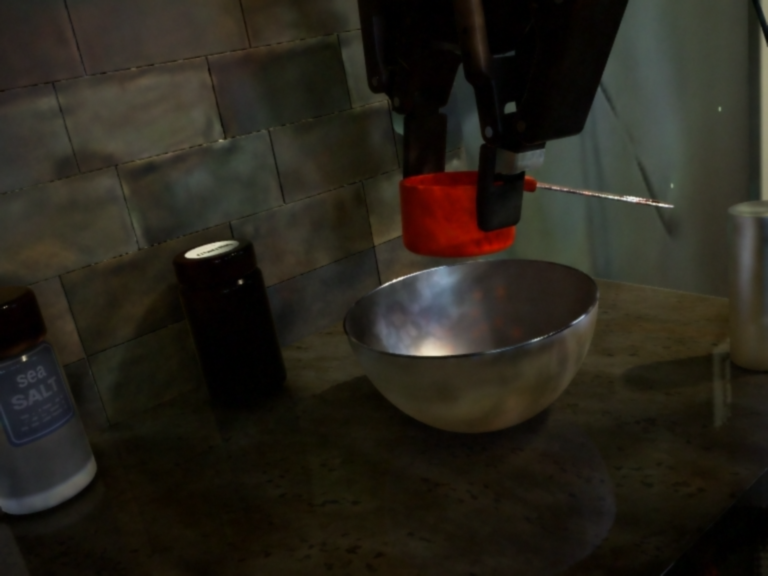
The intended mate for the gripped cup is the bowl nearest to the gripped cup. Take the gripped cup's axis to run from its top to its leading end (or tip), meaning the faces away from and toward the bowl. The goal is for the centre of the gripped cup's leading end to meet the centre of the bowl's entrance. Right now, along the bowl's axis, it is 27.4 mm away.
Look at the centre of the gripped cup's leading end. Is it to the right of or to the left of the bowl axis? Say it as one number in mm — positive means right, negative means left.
0

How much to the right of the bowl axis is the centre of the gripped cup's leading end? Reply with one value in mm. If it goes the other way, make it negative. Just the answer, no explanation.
0

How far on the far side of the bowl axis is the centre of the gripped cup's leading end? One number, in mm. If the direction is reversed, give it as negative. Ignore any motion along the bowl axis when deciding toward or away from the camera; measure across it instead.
0

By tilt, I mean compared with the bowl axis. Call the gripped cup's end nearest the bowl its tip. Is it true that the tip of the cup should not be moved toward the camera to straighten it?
Yes

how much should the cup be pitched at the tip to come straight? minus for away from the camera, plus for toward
-4°
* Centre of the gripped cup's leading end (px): (458, 246)
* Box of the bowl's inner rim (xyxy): [346, 259, 596, 355]
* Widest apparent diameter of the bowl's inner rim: 252 px
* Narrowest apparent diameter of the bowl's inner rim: 90 px
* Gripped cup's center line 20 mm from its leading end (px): (457, 204)
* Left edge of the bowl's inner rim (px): (345, 317)
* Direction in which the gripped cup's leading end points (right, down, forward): [0.06, 0.96, 0.27]
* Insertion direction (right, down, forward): [0.17, 0.93, 0.32]
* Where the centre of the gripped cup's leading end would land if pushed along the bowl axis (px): (466, 300)
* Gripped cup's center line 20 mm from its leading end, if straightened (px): (452, 205)
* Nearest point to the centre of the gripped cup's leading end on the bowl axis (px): (459, 246)
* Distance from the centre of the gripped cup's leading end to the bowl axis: 0 mm
